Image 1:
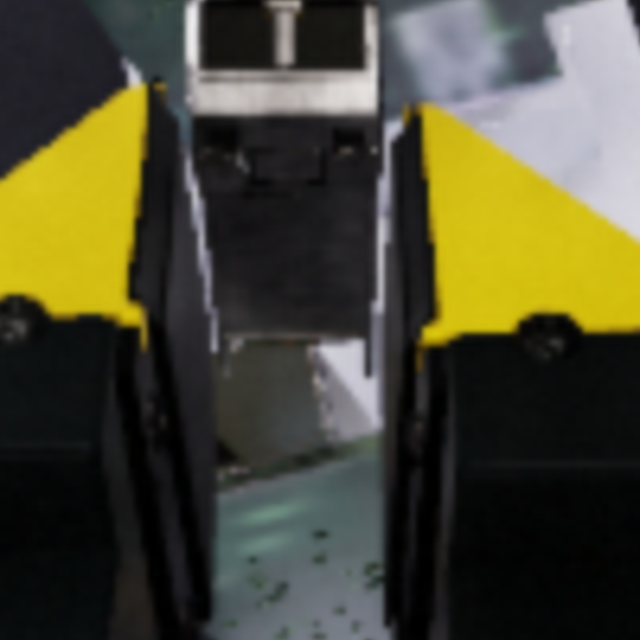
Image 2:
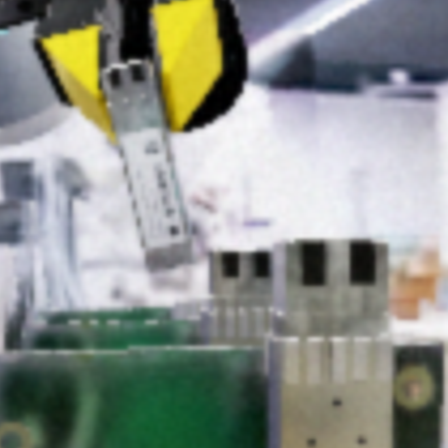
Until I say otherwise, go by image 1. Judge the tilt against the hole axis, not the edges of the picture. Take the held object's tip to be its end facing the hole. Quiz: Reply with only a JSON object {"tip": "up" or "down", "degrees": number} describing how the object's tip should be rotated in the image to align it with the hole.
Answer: {"tip": "up", "degrees": 5}
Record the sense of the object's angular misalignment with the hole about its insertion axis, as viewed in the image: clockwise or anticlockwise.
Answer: clockwise
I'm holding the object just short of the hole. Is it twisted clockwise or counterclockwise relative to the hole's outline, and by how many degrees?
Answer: Clockwise, 12 degrees.
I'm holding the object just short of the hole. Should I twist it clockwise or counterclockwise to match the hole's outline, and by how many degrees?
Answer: Counterclockwise, 12 degrees.
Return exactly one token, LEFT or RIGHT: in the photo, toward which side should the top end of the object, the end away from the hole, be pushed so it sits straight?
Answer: LEFT
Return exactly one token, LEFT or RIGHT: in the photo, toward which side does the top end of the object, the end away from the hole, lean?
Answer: RIGHT
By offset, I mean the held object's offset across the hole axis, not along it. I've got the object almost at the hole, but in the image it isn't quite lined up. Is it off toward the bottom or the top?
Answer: top
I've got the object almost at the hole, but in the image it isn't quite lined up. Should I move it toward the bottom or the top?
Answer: bottom
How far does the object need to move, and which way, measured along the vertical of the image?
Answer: 3 mm toward the bottom
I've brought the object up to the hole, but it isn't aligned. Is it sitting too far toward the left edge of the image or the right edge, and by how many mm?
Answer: The right edge, 7 mm
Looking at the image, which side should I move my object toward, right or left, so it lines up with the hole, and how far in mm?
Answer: Left, 7 mm
